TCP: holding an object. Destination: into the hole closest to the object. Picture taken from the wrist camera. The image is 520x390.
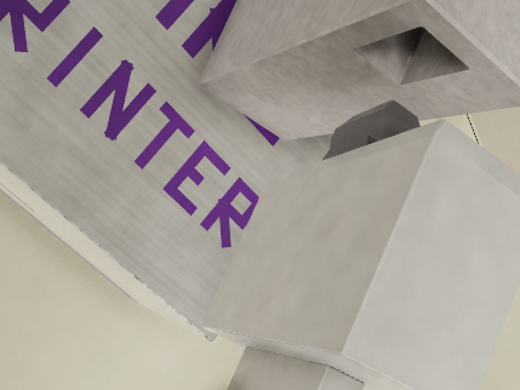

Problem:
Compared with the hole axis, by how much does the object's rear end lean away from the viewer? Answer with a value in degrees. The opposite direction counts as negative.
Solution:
-5
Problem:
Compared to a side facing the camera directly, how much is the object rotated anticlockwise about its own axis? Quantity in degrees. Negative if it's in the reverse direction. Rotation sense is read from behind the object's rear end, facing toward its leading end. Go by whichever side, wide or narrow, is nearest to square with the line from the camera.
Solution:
-26
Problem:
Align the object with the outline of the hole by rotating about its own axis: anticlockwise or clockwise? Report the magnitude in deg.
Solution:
clockwise, 6°
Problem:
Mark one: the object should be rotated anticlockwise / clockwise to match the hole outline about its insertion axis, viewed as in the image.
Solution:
clockwise
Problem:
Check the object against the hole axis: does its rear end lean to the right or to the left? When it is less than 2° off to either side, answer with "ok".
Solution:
ok
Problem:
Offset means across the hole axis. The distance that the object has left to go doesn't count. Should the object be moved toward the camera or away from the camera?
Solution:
toward the camera
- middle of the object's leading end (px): (384, 116)
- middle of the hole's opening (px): (408, 58)
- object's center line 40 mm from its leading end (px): (283, 351)
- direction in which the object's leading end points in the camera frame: [0.40, -0.91, 0.12]
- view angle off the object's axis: 63°
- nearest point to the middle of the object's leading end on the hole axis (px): (389, 100)
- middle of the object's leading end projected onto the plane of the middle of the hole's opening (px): (403, 76)
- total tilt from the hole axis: 5°
